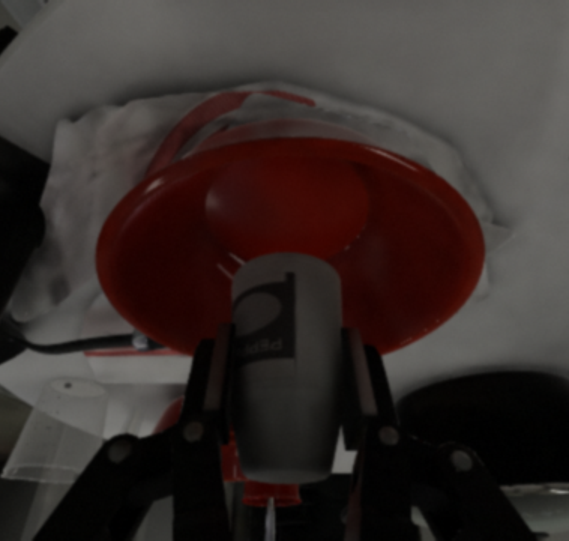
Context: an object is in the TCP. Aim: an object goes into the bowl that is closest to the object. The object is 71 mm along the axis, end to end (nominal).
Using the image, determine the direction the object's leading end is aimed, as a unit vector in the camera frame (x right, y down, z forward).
[0.01, -0.80, 0.60]
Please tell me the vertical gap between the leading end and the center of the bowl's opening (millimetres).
3.9 mm
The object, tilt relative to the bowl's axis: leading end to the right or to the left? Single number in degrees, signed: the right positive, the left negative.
+1
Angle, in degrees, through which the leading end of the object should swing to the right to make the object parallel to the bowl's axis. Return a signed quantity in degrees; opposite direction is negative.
-1
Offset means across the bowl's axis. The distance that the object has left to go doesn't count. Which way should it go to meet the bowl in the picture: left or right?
Right
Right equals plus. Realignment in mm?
1.1 mm
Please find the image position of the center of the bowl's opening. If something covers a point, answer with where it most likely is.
[289, 298]
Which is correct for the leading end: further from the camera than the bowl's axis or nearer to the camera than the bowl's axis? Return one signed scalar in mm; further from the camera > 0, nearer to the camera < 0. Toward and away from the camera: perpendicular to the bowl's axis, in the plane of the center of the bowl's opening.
-15.4
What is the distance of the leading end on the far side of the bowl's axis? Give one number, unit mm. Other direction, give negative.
-15.4
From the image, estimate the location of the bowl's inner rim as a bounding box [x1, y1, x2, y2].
[110, 156, 468, 368]
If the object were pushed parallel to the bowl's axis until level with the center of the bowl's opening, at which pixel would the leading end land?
[286, 278]
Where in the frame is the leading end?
[286, 286]
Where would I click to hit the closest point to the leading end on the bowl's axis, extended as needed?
[289, 306]
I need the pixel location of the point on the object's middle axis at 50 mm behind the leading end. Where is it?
[286, 408]
